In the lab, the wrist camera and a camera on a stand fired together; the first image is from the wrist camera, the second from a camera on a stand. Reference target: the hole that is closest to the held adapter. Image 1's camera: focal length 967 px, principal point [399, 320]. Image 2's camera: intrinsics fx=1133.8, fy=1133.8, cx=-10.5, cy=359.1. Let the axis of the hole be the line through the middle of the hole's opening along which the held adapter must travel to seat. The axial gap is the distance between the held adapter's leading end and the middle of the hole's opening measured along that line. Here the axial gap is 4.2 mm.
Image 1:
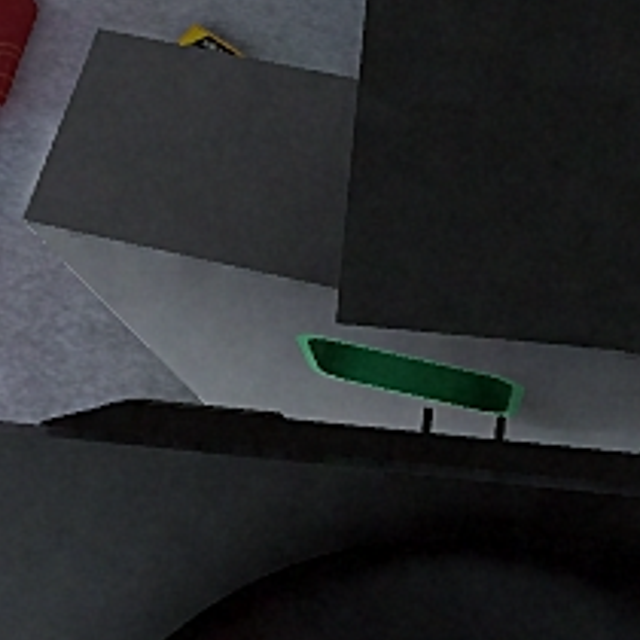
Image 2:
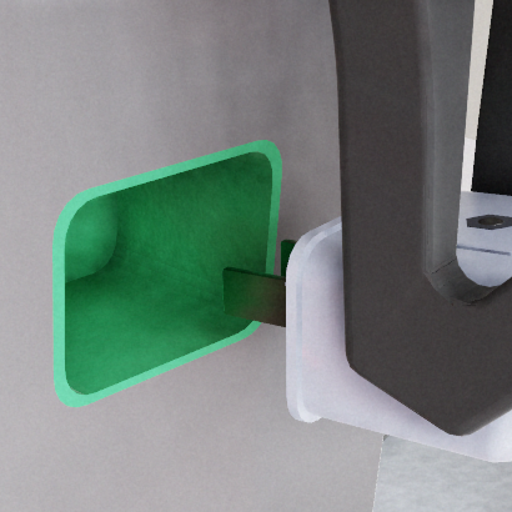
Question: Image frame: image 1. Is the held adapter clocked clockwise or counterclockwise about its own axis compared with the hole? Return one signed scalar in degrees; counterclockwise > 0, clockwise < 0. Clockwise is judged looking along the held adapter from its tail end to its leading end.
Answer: 0
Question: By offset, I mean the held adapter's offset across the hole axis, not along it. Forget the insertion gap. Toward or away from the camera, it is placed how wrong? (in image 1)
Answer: Too far away from the camera
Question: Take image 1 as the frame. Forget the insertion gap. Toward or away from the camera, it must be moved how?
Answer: Toward the camera
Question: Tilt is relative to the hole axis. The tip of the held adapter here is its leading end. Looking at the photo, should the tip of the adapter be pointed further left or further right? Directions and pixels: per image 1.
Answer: It should be pointed further right.
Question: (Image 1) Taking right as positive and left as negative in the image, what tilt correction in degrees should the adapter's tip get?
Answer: 6°
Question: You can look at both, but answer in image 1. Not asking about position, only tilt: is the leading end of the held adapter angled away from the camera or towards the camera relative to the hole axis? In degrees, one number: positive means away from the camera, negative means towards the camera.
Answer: 6
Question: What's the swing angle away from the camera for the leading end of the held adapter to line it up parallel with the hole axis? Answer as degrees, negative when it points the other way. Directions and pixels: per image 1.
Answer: -6
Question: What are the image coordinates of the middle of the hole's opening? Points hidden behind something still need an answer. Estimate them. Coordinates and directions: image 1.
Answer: [410, 377]
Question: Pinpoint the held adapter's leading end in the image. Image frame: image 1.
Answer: [464, 416]
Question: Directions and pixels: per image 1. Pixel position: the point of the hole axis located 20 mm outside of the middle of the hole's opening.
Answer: [383, 486]
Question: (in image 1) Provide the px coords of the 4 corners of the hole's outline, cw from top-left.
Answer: [303, 334], [515, 382], [505, 416], [321, 374]
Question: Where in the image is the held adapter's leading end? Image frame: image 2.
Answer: [254, 275]
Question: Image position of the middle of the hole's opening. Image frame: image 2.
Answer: [173, 271]
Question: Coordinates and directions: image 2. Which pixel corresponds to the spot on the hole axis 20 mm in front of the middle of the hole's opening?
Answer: [299, 320]
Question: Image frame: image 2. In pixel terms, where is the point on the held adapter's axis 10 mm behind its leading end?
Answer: [322, 288]
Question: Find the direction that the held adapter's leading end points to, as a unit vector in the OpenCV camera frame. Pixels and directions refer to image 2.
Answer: [-0.69, -0.21, 0.70]
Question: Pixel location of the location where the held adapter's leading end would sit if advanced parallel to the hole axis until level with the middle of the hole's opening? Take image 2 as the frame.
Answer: [230, 266]
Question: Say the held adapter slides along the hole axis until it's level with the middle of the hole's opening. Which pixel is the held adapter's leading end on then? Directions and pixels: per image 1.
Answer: [469, 394]
